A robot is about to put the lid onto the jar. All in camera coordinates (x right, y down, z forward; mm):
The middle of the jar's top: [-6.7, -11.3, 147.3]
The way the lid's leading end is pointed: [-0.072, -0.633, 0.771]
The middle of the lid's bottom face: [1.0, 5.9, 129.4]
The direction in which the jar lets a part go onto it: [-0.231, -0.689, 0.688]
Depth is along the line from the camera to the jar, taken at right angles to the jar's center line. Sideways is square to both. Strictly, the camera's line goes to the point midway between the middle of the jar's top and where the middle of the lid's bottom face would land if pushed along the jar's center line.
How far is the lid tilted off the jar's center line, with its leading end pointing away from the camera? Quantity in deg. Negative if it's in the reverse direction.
7
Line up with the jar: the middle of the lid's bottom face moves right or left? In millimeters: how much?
1.9 mm left
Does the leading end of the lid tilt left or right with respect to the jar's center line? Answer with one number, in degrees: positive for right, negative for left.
8
